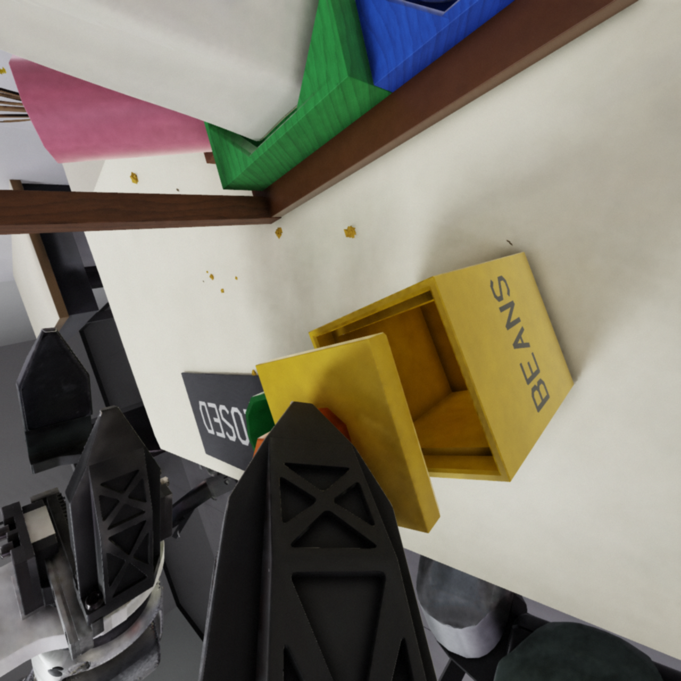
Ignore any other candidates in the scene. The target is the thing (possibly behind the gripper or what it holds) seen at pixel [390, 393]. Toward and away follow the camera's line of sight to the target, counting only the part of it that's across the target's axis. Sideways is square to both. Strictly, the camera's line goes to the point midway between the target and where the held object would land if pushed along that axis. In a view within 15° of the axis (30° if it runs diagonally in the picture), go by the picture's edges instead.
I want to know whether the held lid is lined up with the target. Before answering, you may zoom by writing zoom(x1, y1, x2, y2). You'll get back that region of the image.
zoom(230, 190, 610, 570)
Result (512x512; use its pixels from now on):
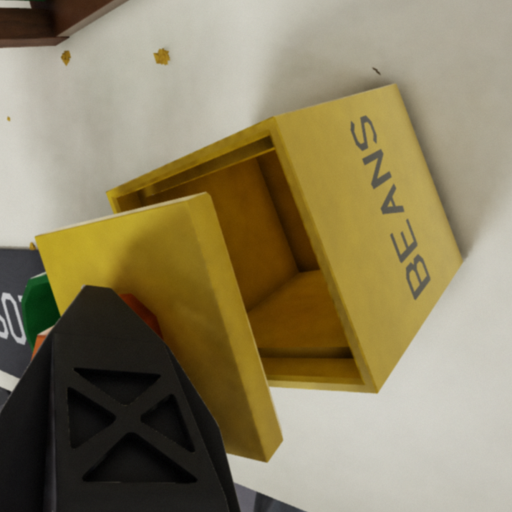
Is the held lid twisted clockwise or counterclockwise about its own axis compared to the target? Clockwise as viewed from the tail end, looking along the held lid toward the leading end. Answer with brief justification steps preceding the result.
Across its leading end, its midline runs from (125, 211) to (189, 415)
Matched to the target, that would run from (119, 213) to (196, 416)
So it's rolled about 5° clockwise
Answer: Clockwise
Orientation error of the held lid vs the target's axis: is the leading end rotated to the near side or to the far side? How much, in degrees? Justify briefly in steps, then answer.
Leading end at (158, 315)
10 mm back along its center line: (125, 337)
If it were straight, that would be at (123, 337)
The difference has a component of 1.7 px to the near side
At about 2.86 px/mm, that's 1.7 / 2.86 = 0.6 mm
Its tail end leans asin(0.6 / 10) = 3° that way, so its leading end points to the far side
Answer: Far side, 3 degrees
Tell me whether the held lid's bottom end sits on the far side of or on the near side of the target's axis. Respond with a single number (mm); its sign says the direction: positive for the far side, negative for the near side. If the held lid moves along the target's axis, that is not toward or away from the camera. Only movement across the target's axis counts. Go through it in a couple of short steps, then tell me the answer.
Leading end at (158, 315), target at (215, 274)
Gap along the axis ≈ 12.9 mm
Pushed straight in, it lands at (196, 291)
Its miss has a component of 25.5 px to the far side
Scale that way ≈ 3.17 px/mm
Offset = 25.5 / 3.17 = 8.0 mm
Answer: 8.0
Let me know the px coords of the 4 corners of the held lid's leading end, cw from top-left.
(61, 227), (213, 190), (287, 433), (119, 402)
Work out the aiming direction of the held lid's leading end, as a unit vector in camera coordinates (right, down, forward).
[0.65, -0.25, 0.72]
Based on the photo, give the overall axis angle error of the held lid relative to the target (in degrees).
4 degrees
